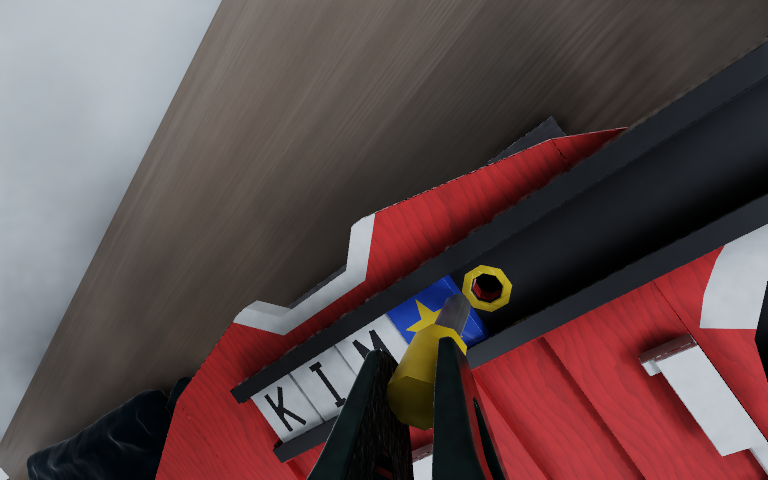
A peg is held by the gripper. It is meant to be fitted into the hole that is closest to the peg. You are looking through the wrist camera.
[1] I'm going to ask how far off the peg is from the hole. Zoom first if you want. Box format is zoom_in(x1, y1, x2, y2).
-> zoom_in(380, 240, 510, 370)
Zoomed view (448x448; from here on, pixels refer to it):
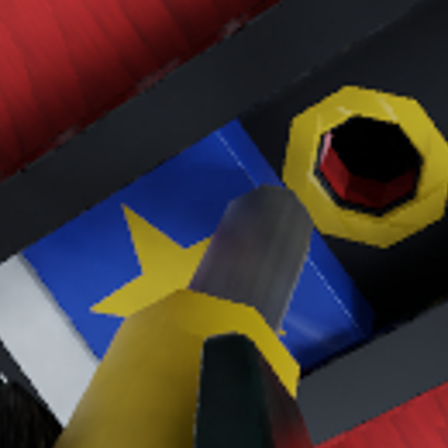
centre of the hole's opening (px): (367,167)
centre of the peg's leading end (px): (274,214)
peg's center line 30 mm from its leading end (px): (206,370)
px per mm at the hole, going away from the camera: 8.3
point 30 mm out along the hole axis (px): (328,277)
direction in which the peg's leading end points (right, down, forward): [0.36, -0.34, 0.87]
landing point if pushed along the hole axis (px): (291,177)

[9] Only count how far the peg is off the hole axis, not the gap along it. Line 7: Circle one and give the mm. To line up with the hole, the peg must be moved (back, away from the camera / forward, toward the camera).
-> Forward, toward the camera, 4.7 mm

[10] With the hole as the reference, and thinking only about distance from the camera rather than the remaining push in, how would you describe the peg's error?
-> Further from the camera than the target

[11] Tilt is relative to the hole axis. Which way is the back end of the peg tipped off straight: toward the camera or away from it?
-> The back end is tipped away from the camera.

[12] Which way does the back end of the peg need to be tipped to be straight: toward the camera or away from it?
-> The back end needs to be tipped toward the camera.
